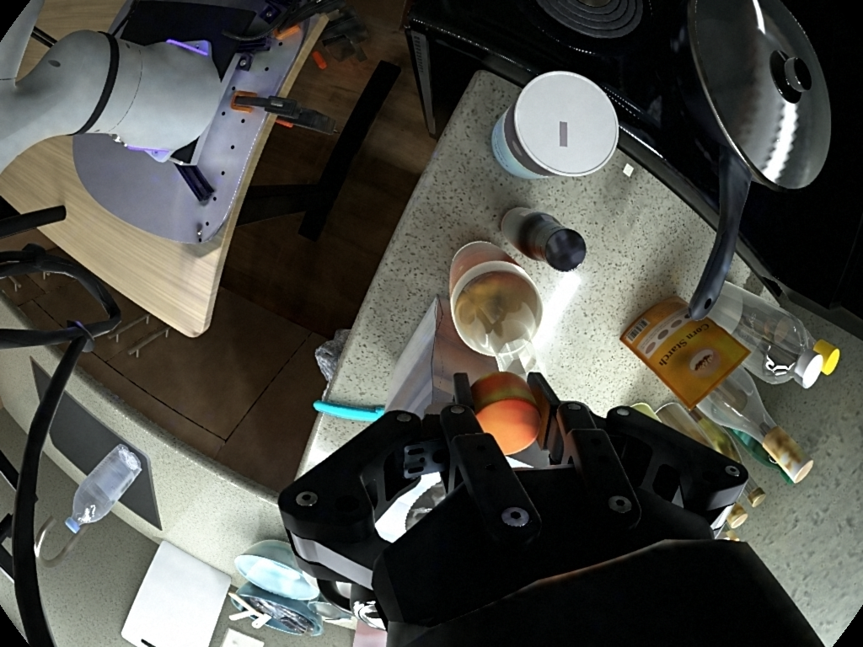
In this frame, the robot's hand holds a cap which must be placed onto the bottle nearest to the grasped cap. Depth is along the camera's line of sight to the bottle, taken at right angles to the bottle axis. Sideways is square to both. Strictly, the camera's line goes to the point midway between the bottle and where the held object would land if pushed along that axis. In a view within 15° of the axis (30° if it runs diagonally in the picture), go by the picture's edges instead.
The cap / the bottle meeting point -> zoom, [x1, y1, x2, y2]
[420, 290, 590, 460]
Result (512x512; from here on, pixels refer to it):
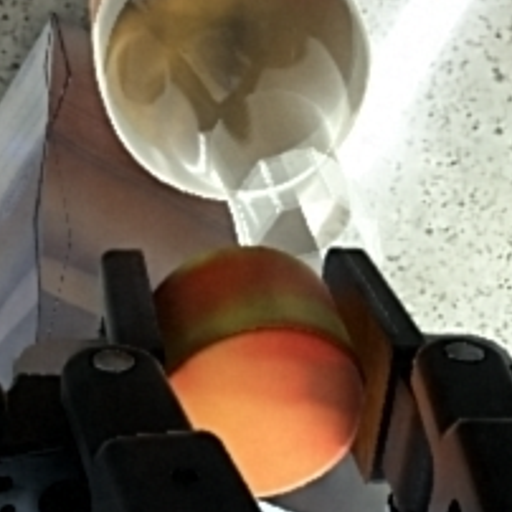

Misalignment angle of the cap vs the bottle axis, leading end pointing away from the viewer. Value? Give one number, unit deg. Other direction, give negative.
-1

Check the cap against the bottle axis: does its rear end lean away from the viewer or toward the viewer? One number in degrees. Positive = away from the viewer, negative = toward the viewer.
+1

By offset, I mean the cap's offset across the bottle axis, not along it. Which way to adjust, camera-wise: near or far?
Far.

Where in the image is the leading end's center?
[236, 327]

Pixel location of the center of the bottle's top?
[315, 256]

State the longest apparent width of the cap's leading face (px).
197 px

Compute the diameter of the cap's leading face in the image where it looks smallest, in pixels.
158 px

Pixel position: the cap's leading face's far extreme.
[261, 398]

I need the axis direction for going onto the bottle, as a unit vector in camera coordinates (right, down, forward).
[0.03, -0.37, 0.93]

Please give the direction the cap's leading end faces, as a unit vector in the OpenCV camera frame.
[0.02, -0.38, 0.92]

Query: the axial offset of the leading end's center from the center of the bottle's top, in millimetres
23 mm

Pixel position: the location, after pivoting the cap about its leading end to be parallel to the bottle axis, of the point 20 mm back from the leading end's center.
[255, 405]

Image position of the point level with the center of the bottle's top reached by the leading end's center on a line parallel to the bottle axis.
[218, 254]
